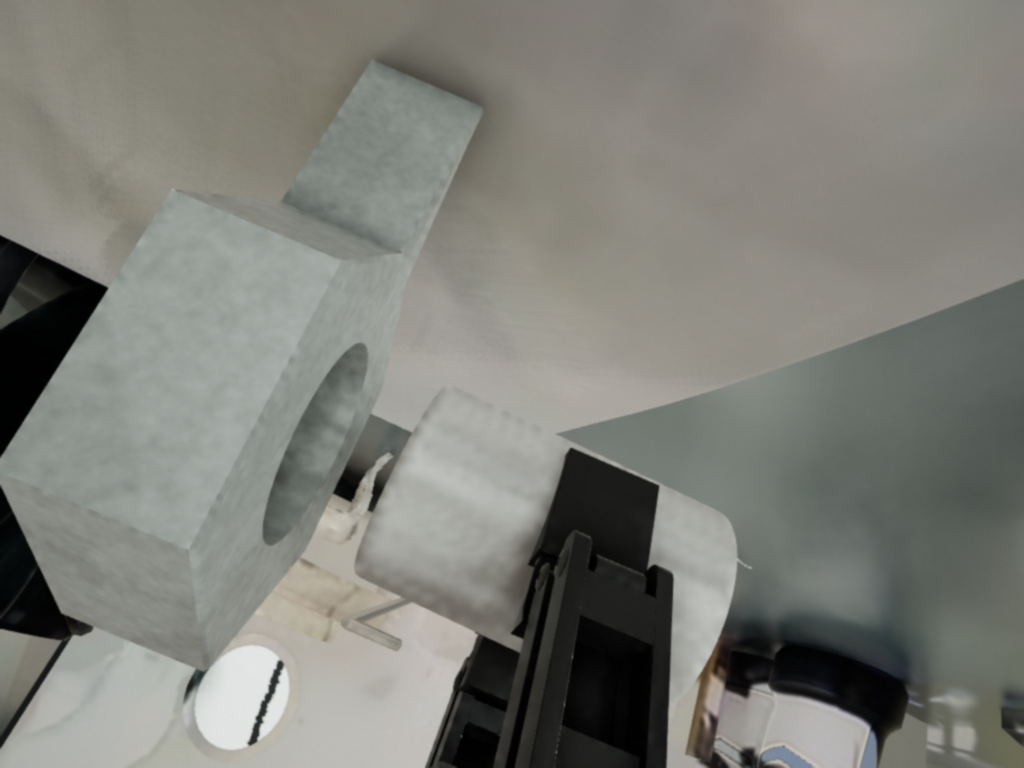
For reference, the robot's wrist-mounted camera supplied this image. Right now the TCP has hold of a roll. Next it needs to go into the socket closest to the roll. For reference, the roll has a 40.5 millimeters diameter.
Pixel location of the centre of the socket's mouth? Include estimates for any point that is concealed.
x=320, y=442

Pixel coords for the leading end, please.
x=401, y=475

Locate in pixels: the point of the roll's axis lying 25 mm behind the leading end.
x=516, y=529

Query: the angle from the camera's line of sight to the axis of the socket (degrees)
78

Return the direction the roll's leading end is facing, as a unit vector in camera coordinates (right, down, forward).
[-0.90, -0.43, 0.00]

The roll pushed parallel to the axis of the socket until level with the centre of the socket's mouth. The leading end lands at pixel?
x=320, y=441

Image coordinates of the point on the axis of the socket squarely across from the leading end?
x=400, y=475

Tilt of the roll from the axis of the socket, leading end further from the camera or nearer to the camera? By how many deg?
0°

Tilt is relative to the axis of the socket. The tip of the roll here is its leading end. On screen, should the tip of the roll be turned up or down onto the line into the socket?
down
